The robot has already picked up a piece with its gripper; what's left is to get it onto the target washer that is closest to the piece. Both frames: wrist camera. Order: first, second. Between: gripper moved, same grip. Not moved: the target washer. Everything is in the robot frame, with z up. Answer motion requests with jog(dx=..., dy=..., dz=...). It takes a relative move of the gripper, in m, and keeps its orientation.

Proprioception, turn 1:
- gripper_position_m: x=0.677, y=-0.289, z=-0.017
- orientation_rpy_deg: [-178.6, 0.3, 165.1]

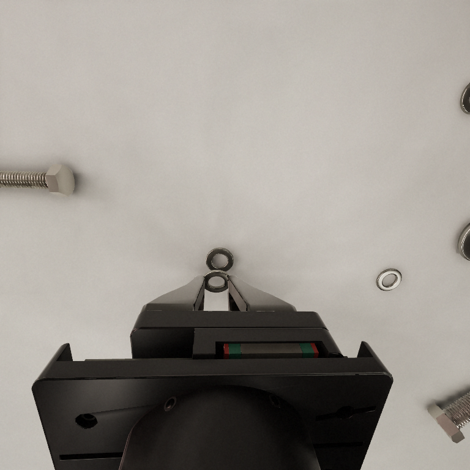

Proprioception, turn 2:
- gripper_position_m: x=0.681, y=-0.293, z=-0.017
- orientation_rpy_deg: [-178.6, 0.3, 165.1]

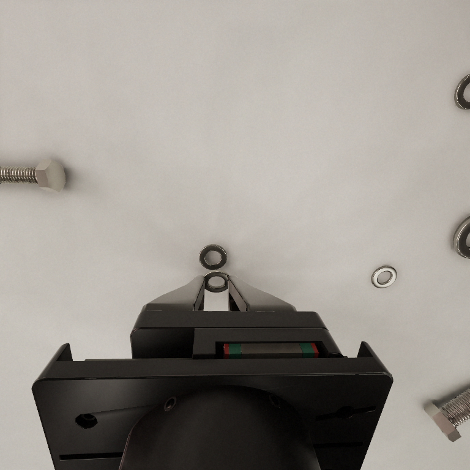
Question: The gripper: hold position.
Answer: jog(dx=0.000, dy=0.000, dz=0.000)
